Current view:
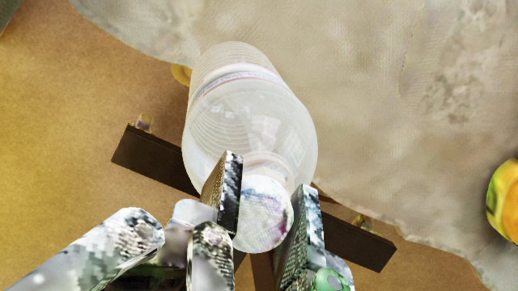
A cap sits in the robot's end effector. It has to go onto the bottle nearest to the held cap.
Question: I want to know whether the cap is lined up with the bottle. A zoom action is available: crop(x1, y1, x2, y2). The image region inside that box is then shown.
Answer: crop(160, 141, 310, 291)
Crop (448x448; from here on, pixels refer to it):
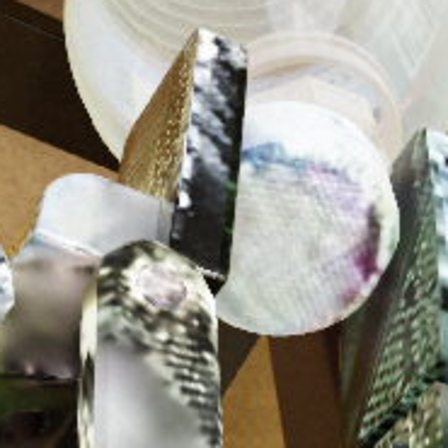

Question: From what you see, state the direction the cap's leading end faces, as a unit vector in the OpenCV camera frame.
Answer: [-0.11, -0.34, 0.93]

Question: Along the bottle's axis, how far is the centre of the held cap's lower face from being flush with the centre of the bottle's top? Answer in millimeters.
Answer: 3 mm

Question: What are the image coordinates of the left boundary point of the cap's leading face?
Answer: (173, 226)

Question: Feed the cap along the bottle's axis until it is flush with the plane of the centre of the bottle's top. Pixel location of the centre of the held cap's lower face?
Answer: (277, 189)

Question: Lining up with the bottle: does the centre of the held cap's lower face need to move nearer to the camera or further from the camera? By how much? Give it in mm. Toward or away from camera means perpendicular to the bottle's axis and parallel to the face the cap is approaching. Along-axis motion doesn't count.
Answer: 0 mm

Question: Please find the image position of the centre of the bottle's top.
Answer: (310, 179)

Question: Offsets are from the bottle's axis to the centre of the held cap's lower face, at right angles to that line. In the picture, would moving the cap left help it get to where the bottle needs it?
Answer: No

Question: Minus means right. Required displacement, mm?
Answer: -4 mm

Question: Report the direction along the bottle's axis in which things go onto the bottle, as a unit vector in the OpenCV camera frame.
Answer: [-0.12, -0.37, 0.92]

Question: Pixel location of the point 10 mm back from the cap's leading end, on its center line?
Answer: (289, 241)

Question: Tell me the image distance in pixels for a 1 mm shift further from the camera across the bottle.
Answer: 7.0
